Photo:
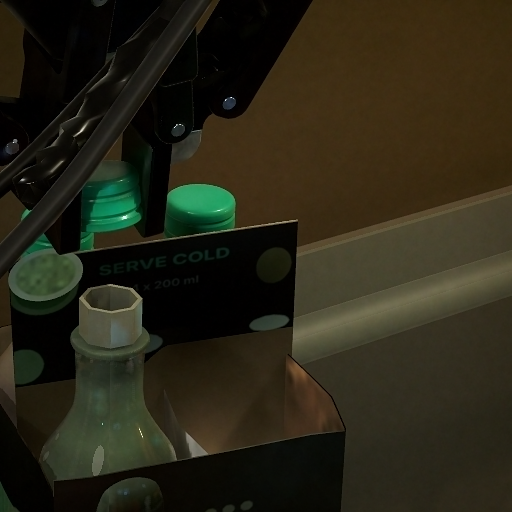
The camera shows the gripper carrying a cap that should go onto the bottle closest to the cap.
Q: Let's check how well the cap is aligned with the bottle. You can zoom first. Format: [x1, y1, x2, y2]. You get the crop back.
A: [10, 140, 250, 380]
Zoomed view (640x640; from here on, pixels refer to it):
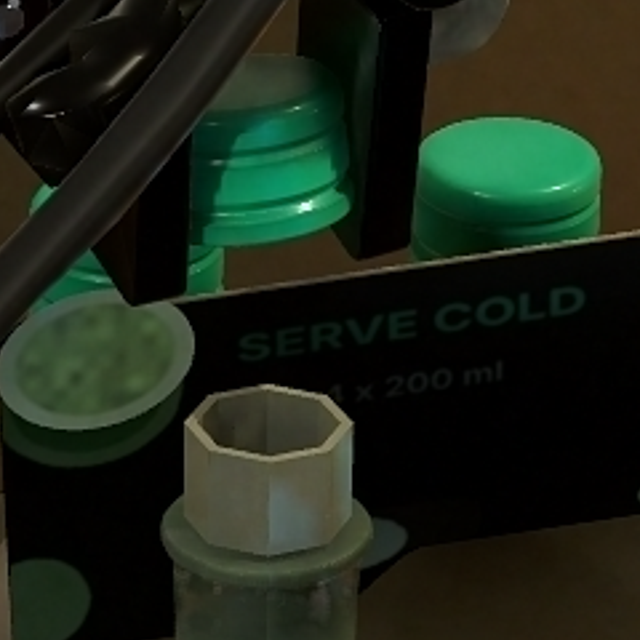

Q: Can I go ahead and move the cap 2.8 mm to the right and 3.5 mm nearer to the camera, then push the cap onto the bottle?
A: Not yet. Tilt the cap's top 6 degrees to the right and 6 degrees nearer to the camera, pivoting on its lower end. Then make that move, and guide it straight on.

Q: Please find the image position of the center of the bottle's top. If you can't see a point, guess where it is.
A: [268, 422]

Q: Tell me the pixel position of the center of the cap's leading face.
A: [249, 212]

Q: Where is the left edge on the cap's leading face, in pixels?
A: [143, 221]

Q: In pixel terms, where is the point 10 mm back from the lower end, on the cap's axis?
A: [241, 134]

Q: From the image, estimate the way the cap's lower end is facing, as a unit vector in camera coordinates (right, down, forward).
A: [0.07, 0.94, 0.35]

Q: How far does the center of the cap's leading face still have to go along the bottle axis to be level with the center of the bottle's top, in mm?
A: 27.3 mm

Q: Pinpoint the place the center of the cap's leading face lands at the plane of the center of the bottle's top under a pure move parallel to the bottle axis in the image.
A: [246, 409]

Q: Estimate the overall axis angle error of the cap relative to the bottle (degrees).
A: 9
